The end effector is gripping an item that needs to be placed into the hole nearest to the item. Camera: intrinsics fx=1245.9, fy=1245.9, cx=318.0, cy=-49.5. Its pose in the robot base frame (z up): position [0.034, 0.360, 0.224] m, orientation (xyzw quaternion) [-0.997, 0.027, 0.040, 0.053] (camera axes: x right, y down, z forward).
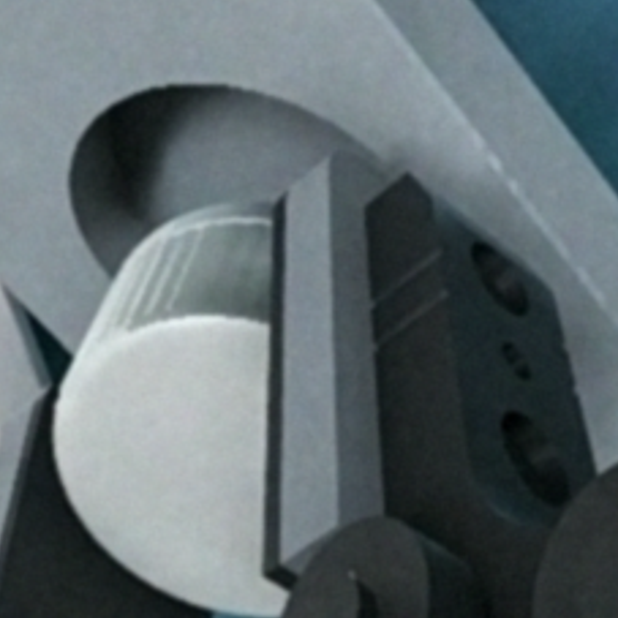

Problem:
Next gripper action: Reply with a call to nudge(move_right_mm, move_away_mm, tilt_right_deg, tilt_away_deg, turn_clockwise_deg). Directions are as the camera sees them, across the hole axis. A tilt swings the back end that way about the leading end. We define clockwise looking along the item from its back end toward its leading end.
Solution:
nudge(-6.6, -2.7, -2, 15, 0)

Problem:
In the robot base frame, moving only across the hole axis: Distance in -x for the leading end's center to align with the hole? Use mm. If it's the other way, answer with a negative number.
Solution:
+4.9

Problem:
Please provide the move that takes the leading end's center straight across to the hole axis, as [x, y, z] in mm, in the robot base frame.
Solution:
[-4.9, 4.7, 2.1]

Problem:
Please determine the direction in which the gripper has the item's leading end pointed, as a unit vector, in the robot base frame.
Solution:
[0.11, 0.43, -0.90]
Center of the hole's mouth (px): (247, 237)
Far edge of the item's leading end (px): (221, 472)
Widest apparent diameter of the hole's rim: 390 px
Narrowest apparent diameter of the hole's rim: 257 px
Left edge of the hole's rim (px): (71, 159)
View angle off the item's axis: 40°
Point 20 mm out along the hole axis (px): (171, 403)
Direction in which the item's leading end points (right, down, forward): [0.17, -0.34, 0.93]
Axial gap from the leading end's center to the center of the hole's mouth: 8.9 mm
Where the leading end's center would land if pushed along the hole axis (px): (300, 280)
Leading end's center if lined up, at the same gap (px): (216, 305)
